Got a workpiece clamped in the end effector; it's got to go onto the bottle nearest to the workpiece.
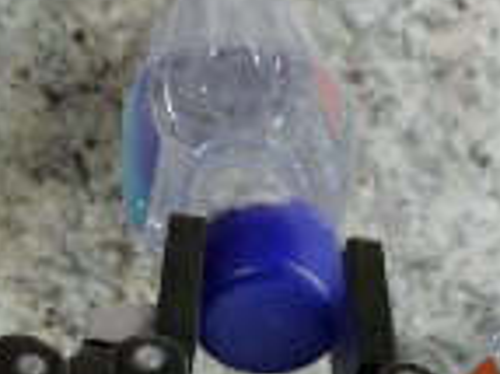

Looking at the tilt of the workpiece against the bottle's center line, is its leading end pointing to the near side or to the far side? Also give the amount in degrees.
15.1° to the near side
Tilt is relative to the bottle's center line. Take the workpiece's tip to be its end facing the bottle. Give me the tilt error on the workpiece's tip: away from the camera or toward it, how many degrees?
Toward the camera, 15.1°
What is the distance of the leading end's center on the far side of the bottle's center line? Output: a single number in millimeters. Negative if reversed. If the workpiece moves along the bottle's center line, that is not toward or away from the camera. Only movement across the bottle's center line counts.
+1.0
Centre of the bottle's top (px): (243, 229)
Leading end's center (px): (266, 252)
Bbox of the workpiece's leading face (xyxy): [192, 191, 341, 308]
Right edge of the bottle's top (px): (301, 222)
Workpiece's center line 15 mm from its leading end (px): (266, 299)
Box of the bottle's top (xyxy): [186, 174, 300, 281]
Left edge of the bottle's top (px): (185, 234)
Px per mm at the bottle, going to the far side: 4.2
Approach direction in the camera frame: [-0.05, -0.16, 0.99]
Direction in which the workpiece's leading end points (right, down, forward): [0.00, -0.42, 0.91]
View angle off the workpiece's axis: 37.6°
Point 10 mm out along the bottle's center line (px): (245, 245)
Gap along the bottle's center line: 12.7 mm
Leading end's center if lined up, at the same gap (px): (245, 250)
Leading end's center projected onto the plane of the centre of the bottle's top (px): (263, 230)
